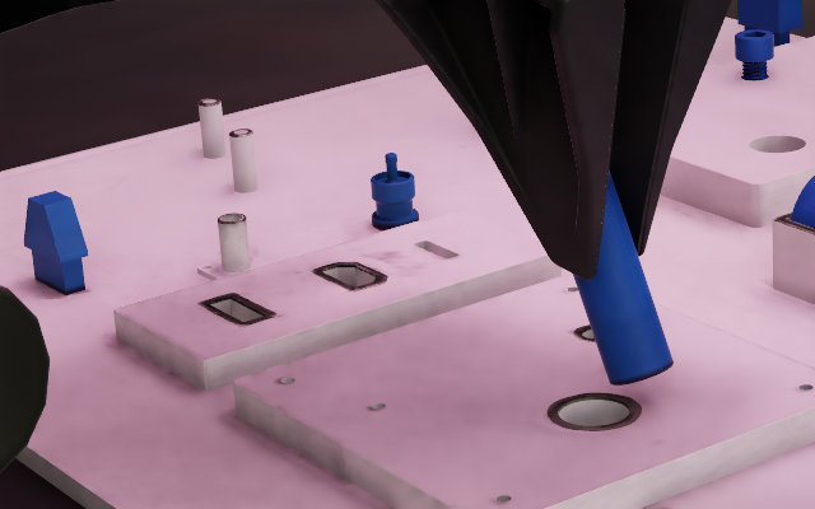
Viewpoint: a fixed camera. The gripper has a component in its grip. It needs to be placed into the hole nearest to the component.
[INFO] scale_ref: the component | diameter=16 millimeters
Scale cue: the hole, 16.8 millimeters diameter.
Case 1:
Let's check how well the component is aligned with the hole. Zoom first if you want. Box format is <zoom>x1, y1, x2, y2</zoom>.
<zoom>480, 160, 790, 470</zoom>
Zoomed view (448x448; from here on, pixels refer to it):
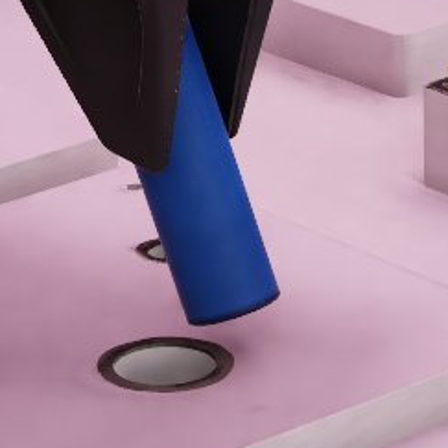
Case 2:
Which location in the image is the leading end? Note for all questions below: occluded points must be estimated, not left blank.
(234, 310)
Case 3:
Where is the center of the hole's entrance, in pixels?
(164, 363)
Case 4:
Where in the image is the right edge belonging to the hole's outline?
(217, 361)
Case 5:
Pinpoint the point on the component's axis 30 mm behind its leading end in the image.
(176, 138)
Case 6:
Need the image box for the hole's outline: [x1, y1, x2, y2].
[113, 342, 216, 384]
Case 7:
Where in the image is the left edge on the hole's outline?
(112, 365)
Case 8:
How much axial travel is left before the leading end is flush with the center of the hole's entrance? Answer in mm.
6.7 mm
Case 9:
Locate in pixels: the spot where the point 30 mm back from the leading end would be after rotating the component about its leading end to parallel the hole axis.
(229, 139)
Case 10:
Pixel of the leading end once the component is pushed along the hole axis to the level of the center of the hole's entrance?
(236, 348)
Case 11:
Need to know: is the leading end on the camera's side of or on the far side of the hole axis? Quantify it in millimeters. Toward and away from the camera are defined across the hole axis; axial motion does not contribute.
far side, 5.2 mm
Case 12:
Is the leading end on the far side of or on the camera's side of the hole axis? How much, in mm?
far side, 5.2 mm
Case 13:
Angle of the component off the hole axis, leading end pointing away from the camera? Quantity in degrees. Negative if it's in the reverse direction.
-13
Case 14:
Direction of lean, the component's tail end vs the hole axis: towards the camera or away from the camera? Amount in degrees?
away, 13°
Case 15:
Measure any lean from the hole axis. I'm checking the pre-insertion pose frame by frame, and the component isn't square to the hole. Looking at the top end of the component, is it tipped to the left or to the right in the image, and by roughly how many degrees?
To the left, about 16°
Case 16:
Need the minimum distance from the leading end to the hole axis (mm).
12.9 mm
